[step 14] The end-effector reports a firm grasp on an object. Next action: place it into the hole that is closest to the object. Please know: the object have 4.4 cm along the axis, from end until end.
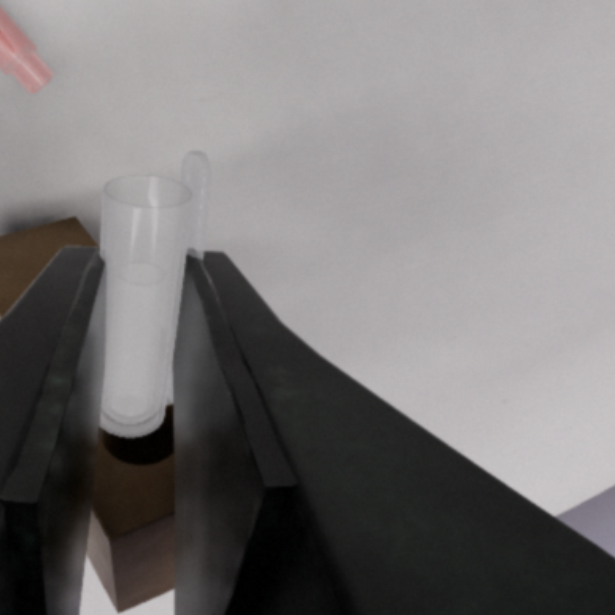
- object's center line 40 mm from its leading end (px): (159, 185)
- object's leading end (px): (138, 410)
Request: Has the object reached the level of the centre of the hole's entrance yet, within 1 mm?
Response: no
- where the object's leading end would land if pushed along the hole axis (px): (138, 435)
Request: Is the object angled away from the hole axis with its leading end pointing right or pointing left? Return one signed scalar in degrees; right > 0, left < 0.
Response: -5
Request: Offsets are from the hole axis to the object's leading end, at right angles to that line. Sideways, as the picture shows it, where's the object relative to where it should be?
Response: Too far left
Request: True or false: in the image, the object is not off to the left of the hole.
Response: False
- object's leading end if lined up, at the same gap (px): (151, 400)
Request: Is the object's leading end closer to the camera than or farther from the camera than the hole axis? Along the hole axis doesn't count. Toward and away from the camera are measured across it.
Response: closer
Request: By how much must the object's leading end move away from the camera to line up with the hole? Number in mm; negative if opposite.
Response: +2
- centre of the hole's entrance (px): (151, 426)
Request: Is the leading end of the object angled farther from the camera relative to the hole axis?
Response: no
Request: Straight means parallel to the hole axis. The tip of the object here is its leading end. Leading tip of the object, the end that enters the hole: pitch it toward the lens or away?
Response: Away
